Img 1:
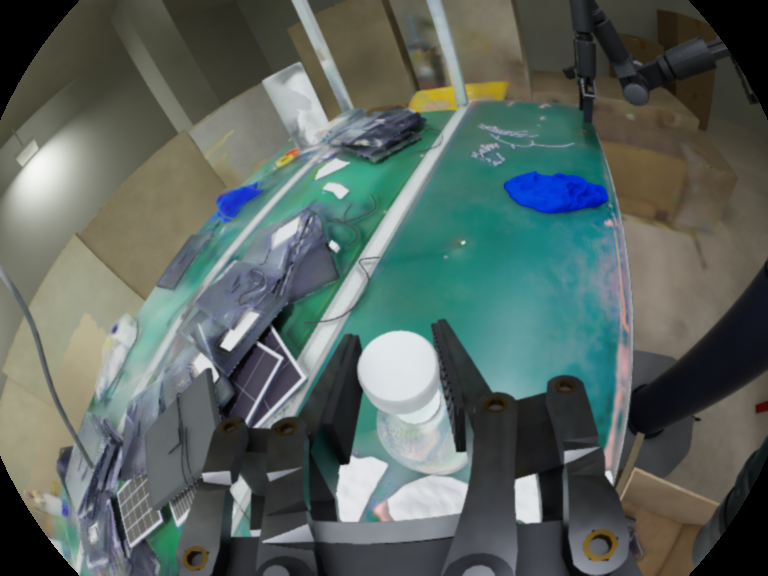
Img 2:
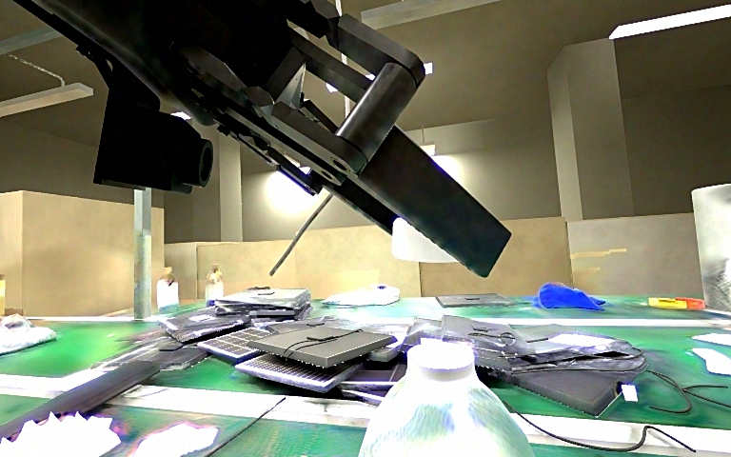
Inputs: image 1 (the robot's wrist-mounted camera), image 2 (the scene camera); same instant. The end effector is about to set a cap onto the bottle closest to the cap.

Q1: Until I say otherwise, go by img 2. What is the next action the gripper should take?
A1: Swing the cap's top 4° left and 7° to the far side, pivoting on its lower end. Move the cap 0.07 cm right and 0.39 cm to the far side. Then guide it straight on.
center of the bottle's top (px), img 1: (415, 400)
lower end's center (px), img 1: (401, 378)
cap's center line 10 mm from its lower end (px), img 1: (399, 370)
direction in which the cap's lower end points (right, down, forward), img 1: [0.17, 0.62, 0.76]
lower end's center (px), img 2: (431, 255)
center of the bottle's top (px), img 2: (439, 354)
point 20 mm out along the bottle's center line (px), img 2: (436, 310)
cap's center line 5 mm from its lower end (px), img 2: (431, 244)
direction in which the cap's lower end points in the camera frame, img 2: [0.01, 1.00, 0.07]
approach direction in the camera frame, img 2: [0.06, 1.00, -0.06]
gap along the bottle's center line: 4.64 cm
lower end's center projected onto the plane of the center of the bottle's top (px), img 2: (438, 357)
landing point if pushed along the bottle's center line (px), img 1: (421, 403)

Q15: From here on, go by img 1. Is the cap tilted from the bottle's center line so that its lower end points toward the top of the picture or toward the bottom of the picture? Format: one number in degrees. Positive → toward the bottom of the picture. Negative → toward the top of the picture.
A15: 1
